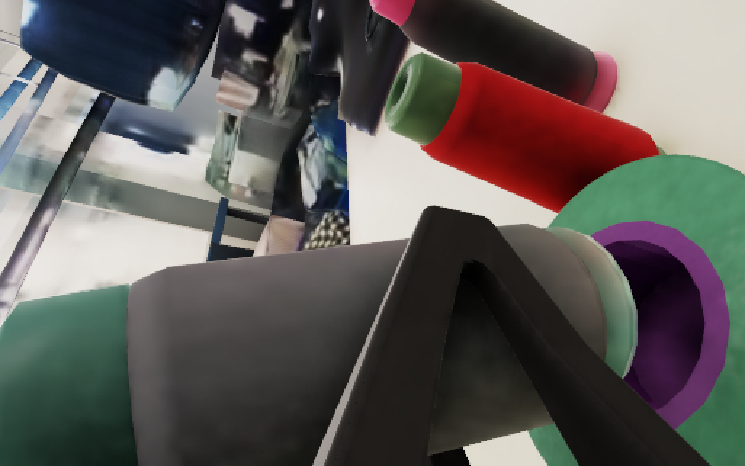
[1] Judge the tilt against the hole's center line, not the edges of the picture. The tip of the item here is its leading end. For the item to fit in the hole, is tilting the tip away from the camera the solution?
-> No

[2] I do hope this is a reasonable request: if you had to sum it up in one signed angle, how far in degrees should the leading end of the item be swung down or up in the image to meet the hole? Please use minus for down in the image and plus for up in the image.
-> -15°

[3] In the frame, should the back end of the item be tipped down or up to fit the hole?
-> up
